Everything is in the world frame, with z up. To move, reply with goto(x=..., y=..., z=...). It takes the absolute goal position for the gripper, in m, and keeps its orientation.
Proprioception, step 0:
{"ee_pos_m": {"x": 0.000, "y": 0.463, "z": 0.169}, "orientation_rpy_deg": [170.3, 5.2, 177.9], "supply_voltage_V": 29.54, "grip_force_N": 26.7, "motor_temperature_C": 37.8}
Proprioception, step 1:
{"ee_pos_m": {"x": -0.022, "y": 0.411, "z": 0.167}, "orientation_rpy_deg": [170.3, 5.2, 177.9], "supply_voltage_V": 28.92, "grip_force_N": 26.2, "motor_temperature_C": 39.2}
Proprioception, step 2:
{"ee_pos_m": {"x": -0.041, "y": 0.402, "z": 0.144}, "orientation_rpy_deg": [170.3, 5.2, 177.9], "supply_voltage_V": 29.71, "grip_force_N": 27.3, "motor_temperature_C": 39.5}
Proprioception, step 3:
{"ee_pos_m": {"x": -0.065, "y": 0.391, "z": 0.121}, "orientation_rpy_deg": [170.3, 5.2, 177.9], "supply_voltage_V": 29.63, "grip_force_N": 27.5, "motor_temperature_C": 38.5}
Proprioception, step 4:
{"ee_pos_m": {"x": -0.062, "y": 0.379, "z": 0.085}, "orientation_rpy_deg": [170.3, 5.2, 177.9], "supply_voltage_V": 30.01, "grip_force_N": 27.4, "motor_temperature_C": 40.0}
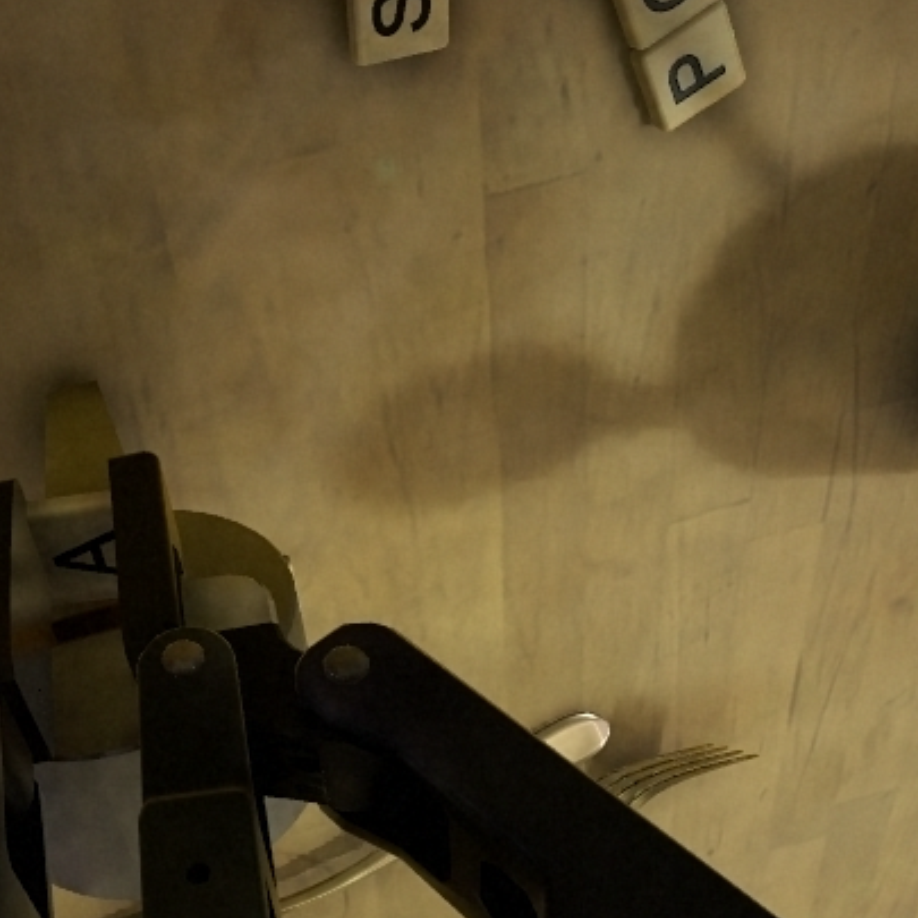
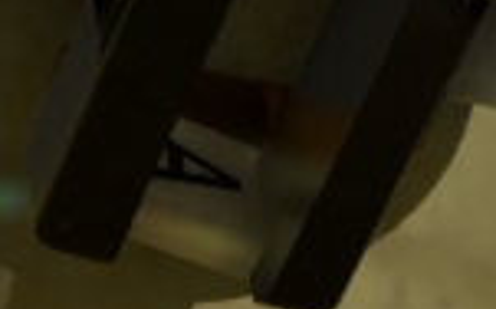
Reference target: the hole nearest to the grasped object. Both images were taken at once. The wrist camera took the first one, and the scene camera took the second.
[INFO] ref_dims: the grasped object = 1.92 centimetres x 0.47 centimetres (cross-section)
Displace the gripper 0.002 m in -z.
goto(x=-0.062, y=0.379, z=0.083)
